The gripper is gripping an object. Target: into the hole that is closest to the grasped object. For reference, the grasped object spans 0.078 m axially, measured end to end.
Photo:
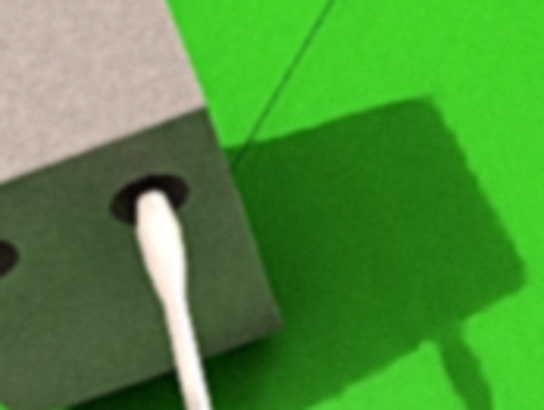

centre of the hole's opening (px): (149, 200)
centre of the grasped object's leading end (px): (150, 193)
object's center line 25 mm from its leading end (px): (190, 372)
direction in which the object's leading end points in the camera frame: [-0.17, -0.69, 0.71]
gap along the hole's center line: 2 mm
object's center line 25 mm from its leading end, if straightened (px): (211, 374)
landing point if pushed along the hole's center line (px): (146, 182)
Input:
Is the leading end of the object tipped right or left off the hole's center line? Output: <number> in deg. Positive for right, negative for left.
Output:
5
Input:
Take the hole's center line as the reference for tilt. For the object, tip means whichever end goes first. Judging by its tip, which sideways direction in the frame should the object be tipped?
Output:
Left
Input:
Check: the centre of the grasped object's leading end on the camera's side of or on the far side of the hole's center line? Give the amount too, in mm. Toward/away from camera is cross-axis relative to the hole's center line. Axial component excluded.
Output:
camera's side, 4 mm
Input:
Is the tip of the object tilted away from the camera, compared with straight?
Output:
Yes
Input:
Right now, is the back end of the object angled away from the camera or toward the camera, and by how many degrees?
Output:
Toward the camera, 5 degrees
